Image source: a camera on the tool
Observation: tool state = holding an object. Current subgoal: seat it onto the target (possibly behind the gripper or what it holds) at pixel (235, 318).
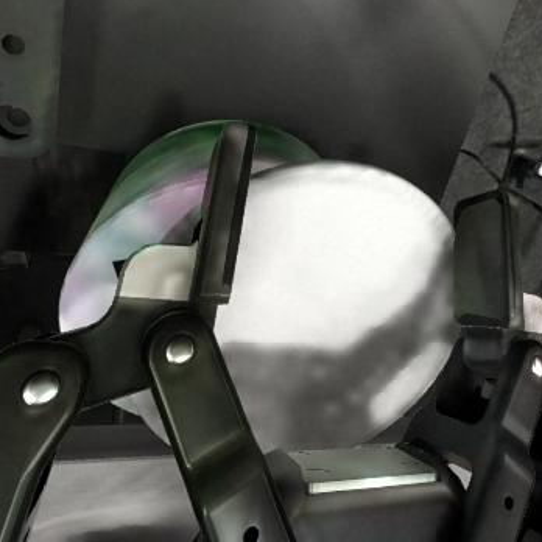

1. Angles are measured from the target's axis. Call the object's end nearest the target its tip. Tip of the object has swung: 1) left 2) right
1

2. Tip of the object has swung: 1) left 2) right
1

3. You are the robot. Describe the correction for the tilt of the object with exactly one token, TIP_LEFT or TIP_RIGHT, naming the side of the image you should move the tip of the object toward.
TIP_RIGHT

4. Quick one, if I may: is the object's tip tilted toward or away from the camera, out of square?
Away

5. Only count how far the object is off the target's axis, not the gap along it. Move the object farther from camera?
Yes

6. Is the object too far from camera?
No

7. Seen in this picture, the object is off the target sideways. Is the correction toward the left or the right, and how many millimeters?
Toward the left, 23.7 mm

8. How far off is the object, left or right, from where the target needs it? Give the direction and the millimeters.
23.7 mm right
